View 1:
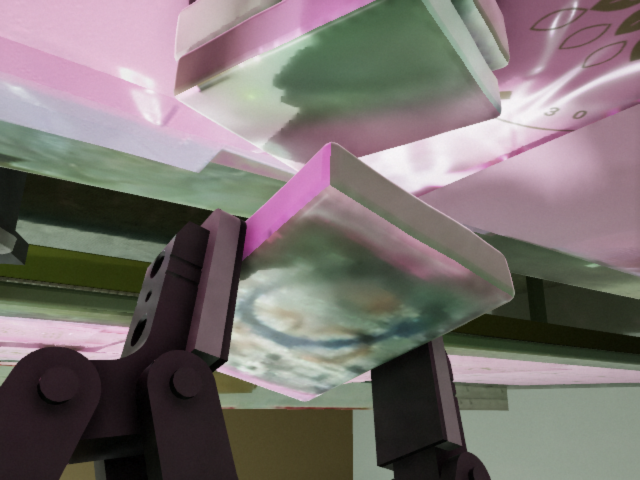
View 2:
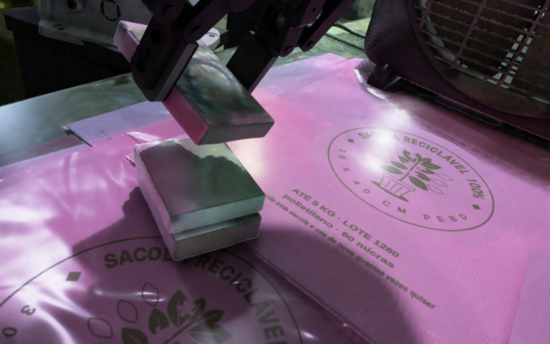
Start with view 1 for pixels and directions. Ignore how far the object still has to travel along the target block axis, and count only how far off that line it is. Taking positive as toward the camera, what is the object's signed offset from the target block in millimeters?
-9 mm

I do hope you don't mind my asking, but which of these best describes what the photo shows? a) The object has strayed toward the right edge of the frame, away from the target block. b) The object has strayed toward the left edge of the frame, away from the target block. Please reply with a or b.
b

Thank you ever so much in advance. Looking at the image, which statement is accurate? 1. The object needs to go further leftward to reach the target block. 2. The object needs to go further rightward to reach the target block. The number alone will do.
2

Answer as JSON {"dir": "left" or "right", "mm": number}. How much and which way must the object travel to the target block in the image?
{"dir": "right", "mm": 6}

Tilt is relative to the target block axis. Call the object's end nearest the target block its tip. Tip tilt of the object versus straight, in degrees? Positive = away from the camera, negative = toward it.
+22°

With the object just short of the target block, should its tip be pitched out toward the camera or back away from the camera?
Out toward the camera

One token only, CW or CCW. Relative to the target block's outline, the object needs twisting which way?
CW

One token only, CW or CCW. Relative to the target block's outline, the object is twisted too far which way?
CCW
